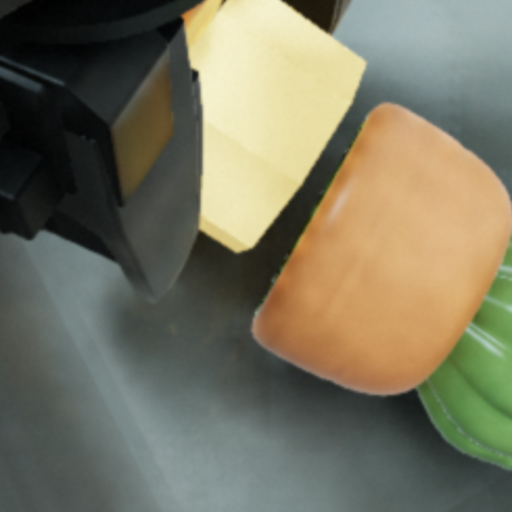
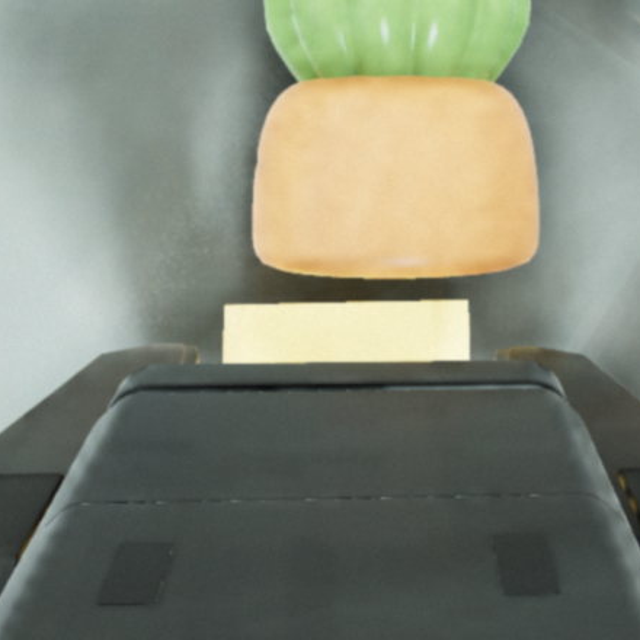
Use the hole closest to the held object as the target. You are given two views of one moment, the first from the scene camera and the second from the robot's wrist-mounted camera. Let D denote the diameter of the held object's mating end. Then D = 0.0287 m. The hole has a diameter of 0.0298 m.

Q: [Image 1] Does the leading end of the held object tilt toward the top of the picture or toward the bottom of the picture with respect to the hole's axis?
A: down
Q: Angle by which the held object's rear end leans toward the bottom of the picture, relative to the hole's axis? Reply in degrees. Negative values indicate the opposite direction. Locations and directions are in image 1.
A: -4
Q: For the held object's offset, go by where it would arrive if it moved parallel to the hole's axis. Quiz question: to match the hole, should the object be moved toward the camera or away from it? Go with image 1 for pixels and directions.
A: Toward it
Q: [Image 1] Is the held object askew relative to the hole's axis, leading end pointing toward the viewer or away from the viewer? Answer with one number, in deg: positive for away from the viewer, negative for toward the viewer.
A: +8
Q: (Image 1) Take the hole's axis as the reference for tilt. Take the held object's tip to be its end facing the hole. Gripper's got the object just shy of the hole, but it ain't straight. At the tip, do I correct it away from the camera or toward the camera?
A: Toward
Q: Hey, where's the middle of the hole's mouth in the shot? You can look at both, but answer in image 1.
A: [311, 216]
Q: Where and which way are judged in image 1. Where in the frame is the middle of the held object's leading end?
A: [300, 161]
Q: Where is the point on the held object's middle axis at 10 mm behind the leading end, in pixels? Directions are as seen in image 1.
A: [237, 118]
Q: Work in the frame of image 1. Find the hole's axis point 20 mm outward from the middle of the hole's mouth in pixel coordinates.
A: [177, 139]
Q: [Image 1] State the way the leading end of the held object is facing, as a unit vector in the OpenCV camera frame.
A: [0.82, 0.52, 0.23]
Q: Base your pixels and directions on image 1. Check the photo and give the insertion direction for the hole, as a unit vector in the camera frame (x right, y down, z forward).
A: [0.87, 0.49, 0.10]
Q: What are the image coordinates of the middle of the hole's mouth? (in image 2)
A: [396, 262]
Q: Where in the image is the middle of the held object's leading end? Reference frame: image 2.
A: [346, 301]
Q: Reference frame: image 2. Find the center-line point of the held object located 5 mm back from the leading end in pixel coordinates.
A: [346, 342]
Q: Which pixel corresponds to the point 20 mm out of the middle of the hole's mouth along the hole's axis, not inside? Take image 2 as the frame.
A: [396, 422]
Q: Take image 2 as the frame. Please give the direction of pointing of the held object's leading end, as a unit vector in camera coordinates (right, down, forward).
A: [-0.03, -0.98, 0.22]
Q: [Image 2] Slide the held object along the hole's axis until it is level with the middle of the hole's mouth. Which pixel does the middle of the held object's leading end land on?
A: [346, 263]
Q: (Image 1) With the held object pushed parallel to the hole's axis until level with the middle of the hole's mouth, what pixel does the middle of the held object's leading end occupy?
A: [331, 179]
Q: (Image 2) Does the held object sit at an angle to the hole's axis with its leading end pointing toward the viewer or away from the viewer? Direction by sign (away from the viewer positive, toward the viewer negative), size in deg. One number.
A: +8
